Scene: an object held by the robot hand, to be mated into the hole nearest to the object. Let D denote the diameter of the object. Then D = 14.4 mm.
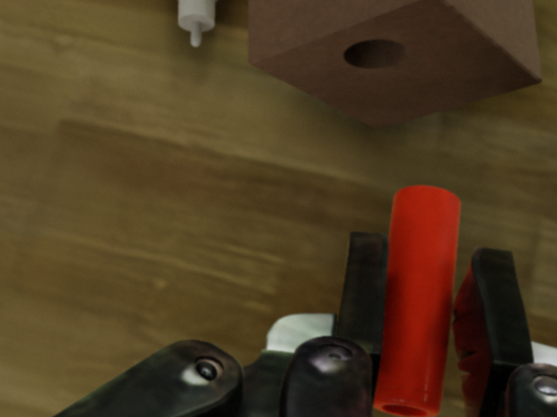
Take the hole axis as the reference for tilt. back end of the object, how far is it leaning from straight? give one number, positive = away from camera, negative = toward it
-9.6°
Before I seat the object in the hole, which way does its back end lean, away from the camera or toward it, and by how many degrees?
Toward the camera, by 9.6 degrees.
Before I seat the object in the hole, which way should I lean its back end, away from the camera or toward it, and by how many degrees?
Away from the camera, by 9.6 degrees.
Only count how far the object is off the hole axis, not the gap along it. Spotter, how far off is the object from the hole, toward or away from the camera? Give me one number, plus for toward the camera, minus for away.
+3 mm
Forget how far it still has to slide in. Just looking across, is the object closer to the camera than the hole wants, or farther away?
closer
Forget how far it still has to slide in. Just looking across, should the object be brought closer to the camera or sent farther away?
farther away
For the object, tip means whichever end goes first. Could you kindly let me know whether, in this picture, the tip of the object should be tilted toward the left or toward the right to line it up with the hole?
The tip should be tilted toward the left.
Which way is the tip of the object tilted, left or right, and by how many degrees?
Right, 9.3 degrees
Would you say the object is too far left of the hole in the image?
No
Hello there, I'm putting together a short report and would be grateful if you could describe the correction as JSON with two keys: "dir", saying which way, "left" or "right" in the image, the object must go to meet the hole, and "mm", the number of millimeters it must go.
{"dir": "left", "mm": 10}
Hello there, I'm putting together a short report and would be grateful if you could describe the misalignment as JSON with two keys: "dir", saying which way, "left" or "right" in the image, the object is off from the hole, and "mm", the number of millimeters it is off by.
{"dir": "right", "mm": 10}
